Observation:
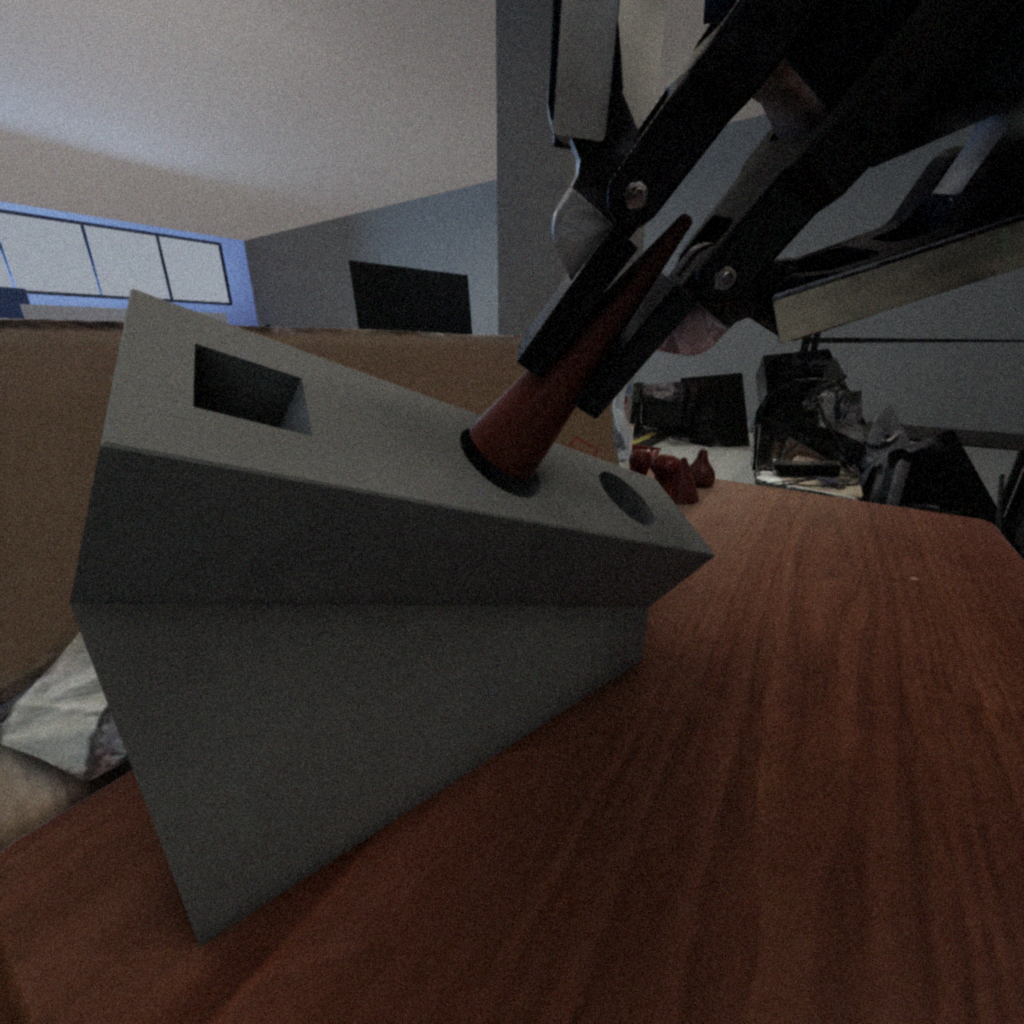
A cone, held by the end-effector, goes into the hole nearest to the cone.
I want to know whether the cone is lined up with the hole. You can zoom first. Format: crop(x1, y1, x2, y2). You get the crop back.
crop(320, 180, 810, 670)
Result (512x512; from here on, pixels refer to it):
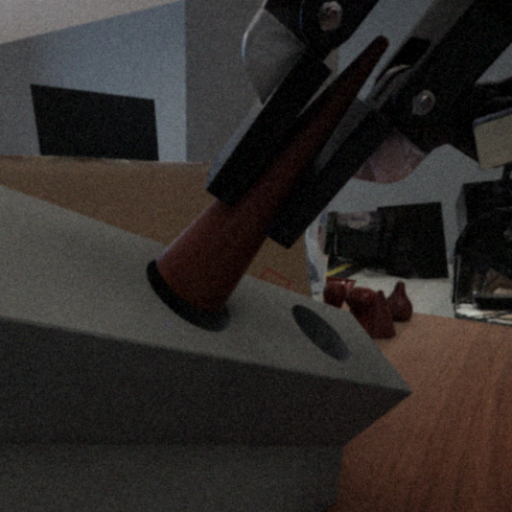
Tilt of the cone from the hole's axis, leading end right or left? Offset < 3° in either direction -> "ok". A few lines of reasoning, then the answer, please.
Leading end at [191, 282]
50 mm back along its center line: [305, 138]
If it were straight, that would be at [304, 137]
The difference has a component of 1.2 px right
At about 4.04 px/mm, that's 1.2 / 4.04 = 0.3 mm
Its rear end leans asin(0.3 / 50) = 0° that way
Answer: ok
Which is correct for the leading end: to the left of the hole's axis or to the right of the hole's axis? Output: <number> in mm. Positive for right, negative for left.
-1.9
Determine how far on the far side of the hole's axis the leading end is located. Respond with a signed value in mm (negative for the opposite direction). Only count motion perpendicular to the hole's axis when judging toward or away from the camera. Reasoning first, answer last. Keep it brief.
Leading end at [191, 282], hole at [189, 294]
Gap along the axis ≈ 1.1 mm
Pushed straight in, it lands at [189, 284]
Its miss has a component of 7.0 px to the far side
Scale that way ≈ 1.42 px/mm
Offset = 7.0 / 1.42 = 4.9 mm
Answer: 4.9
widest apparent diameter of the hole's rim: 102 px
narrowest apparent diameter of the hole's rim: 43 px
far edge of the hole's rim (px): [201, 278]
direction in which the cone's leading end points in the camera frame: [-0.58, 0.65, 0.50]
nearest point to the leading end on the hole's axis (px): [192, 291]
